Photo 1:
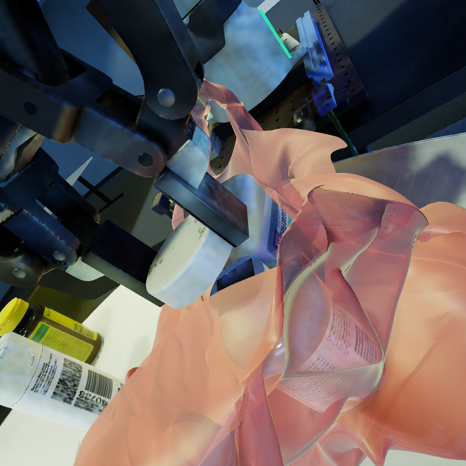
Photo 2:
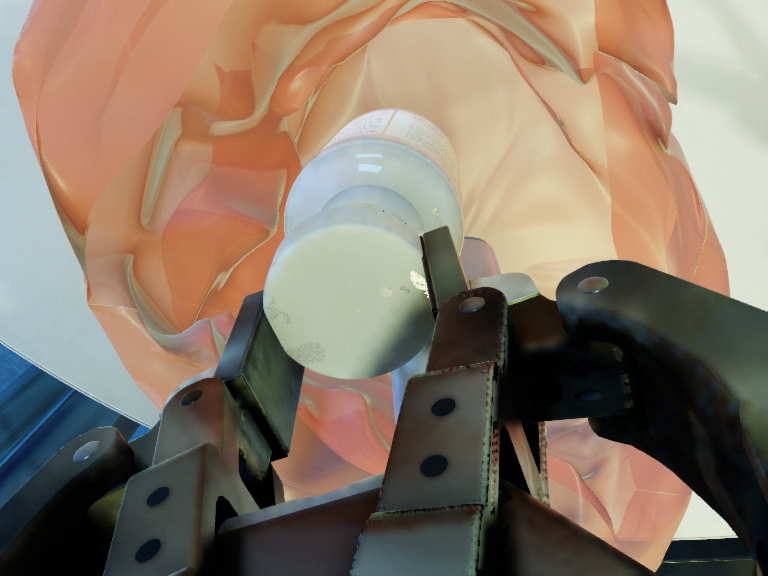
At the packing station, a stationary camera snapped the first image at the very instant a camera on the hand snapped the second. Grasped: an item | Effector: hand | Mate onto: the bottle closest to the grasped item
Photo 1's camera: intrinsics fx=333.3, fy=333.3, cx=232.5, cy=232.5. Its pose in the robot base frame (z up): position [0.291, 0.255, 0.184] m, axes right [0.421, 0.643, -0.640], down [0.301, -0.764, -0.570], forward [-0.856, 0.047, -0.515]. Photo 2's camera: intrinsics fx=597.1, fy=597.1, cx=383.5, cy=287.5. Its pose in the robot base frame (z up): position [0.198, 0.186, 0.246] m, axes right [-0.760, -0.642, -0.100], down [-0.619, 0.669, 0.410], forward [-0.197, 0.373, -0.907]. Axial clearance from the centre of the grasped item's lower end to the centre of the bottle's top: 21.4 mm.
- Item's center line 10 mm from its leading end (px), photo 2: [352, 305]
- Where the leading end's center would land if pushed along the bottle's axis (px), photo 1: [233, 289]
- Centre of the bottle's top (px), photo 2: [363, 258]
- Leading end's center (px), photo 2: [353, 285]
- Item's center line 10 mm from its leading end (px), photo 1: [179, 249]

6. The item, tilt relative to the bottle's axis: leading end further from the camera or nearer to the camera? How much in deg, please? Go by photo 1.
Nearer, 7°

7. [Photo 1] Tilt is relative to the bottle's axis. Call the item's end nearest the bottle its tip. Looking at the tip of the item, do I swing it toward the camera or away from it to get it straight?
Away
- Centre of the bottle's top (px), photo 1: [235, 286]
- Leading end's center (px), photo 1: [199, 263]
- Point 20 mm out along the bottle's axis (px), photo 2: [352, 288]
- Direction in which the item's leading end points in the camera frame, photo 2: [-0.02, -0.45, 0.89]
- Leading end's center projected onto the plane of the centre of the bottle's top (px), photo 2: [364, 253]

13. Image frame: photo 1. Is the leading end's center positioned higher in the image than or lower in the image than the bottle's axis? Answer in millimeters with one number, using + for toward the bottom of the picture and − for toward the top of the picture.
2

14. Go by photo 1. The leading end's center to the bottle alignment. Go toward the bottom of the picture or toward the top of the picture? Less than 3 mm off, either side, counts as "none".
none

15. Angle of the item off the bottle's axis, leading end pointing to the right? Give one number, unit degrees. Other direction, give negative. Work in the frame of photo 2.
-7

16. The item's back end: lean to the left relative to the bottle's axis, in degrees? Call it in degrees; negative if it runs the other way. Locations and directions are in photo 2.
-7
